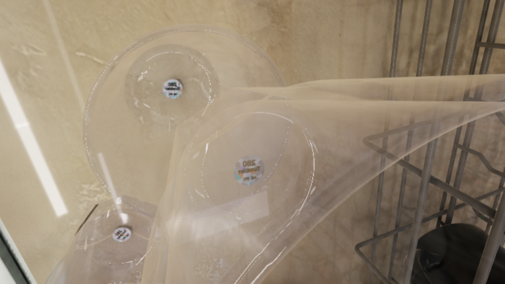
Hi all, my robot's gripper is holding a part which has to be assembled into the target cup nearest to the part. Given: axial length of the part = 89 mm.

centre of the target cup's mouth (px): [200, 135]
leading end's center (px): [246, 167]
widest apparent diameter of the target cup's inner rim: 200 px
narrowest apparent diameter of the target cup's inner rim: 183 px
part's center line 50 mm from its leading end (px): [310, 237]
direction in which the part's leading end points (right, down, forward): [-0.32, -0.26, 0.91]
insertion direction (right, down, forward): [-0.36, -0.36, 0.86]
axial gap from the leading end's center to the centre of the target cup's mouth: 11.4 mm
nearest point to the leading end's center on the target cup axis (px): [207, 146]
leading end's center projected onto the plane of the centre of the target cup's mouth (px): [237, 156]

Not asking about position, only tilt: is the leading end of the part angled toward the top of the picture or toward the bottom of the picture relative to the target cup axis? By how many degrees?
down, 7°

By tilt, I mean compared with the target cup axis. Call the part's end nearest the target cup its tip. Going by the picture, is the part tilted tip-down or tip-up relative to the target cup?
tip-down

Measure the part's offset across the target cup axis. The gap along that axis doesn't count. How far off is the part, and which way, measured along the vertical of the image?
11.9 mm toward the bottom

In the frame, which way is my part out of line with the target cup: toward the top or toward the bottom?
bottom

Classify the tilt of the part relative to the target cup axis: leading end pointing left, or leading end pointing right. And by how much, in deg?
right, 2°

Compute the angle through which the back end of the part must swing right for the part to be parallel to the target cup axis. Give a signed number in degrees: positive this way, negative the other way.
2
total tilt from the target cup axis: 7°
